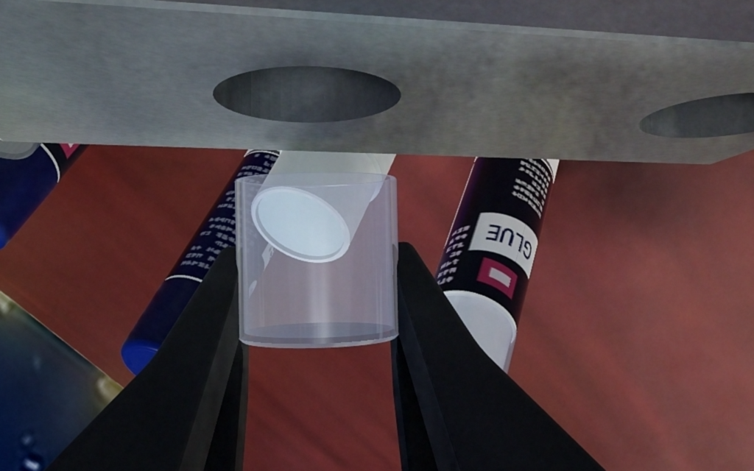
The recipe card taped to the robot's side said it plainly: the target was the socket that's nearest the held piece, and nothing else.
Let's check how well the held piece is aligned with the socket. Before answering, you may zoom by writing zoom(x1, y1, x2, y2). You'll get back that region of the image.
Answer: zoom(110, 0, 530, 420)
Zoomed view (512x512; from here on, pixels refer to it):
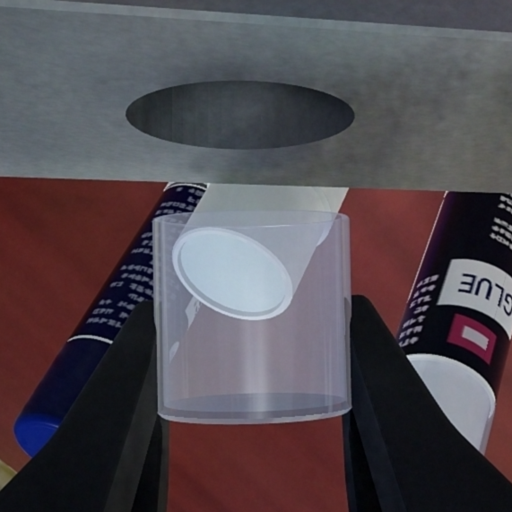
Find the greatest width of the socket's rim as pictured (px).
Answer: 229 px
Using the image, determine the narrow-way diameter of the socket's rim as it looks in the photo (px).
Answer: 69 px
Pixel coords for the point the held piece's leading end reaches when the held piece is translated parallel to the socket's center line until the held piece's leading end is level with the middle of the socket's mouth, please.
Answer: [251, 154]
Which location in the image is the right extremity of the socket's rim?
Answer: [354, 119]
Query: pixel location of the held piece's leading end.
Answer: [251, 218]
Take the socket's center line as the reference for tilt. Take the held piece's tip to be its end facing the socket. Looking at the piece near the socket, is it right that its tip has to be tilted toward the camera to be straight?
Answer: No
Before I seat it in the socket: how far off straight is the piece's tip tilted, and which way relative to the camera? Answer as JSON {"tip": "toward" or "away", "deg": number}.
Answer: {"tip": "toward", "deg": 6}
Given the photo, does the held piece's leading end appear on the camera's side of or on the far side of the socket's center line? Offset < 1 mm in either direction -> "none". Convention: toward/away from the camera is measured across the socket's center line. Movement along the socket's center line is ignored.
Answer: far side
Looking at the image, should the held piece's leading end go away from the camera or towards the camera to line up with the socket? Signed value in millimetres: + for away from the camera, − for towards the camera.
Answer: -15
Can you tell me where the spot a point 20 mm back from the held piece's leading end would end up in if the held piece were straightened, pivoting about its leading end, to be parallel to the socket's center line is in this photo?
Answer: [252, 375]
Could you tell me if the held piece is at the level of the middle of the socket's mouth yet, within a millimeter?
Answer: no
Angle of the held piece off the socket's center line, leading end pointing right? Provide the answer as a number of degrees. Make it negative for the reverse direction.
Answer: -1
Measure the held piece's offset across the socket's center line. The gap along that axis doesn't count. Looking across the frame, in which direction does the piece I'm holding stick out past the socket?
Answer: To the right.
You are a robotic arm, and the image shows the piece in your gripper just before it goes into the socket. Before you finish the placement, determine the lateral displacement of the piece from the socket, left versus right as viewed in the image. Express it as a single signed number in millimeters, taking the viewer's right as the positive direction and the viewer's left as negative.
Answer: +1 mm
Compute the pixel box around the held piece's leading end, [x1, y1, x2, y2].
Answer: [152, 209, 349, 226]
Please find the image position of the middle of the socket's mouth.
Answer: [241, 118]
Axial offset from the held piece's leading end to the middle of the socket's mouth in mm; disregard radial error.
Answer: 8 mm
